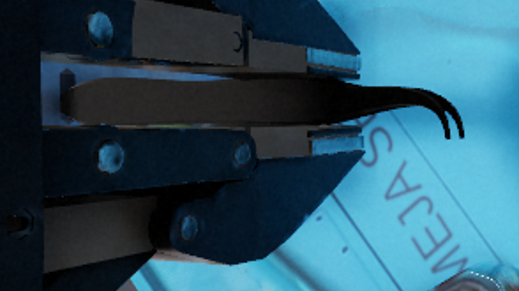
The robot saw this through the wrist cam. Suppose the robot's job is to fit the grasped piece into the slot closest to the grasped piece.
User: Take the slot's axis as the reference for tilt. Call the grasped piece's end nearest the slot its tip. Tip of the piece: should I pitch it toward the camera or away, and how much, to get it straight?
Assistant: Toward, 4°
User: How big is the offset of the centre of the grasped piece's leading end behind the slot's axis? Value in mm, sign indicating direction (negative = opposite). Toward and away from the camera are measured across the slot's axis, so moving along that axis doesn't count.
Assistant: -1.7
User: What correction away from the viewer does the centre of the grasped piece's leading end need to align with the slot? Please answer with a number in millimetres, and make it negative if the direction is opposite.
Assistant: 1.7
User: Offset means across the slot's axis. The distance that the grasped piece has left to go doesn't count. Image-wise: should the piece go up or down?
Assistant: Up
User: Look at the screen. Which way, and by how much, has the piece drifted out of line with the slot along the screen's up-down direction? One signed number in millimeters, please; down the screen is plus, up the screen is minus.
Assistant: +1.7 mm
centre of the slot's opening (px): (67, 96)
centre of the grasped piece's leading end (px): (65, 103)
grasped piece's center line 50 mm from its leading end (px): (236, 102)
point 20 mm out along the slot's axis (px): (138, 96)
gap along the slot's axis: 1.1 mm
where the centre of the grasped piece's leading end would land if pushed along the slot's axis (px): (61, 103)
